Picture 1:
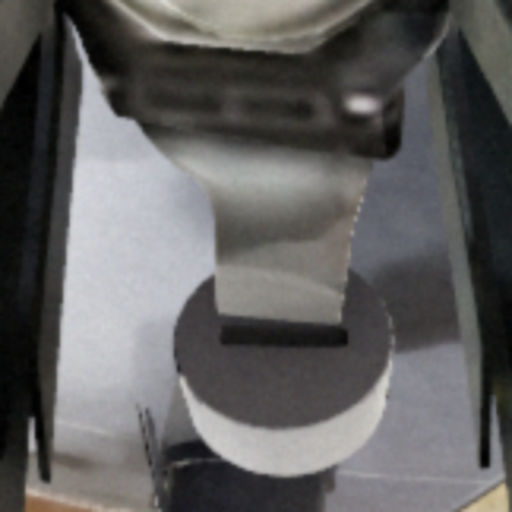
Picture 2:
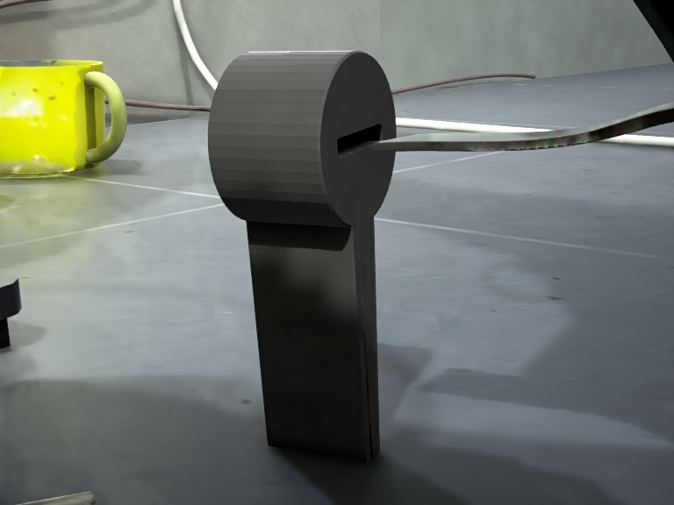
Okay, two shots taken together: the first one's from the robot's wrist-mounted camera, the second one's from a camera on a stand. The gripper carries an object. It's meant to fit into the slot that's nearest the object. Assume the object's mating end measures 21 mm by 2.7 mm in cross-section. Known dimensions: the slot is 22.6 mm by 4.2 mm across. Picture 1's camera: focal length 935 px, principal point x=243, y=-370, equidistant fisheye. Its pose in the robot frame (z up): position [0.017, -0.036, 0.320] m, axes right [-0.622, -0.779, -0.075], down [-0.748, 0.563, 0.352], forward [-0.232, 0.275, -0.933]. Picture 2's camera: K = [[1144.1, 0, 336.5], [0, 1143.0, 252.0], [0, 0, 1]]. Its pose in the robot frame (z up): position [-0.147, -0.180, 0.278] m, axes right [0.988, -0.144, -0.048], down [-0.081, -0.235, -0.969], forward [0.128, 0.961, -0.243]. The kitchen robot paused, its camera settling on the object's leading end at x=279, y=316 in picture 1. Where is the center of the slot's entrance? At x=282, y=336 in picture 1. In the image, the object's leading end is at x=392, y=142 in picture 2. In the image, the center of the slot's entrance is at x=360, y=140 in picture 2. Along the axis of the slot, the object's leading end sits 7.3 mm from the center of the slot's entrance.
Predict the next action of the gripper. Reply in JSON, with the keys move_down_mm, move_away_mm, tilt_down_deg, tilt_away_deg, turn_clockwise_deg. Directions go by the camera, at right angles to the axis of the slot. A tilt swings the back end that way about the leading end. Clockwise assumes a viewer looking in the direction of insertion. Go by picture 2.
{"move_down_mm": -0.4, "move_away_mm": -0.5, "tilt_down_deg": 0, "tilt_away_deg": 0, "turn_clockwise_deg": -4}

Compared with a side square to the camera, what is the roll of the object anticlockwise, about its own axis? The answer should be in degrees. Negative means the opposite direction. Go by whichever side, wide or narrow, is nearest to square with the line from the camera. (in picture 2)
5.9
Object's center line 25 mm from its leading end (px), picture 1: x=274, y=245
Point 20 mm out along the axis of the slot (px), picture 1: x=279, y=285
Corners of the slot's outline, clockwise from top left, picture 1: x=219, y=324, x=348, y=326, x=348, y=346, x=217, y=344
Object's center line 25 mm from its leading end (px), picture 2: x=504, y=145
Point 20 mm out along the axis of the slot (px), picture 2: x=447, y=142
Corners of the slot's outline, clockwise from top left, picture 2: x=336, y=138, x=382, y=122, x=383, y=141, x=337, y=158
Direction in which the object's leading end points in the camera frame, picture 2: [-0.89, -0.06, 0.46]
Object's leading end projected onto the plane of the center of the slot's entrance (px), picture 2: x=361, y=142
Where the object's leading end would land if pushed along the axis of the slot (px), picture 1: x=280, y=334
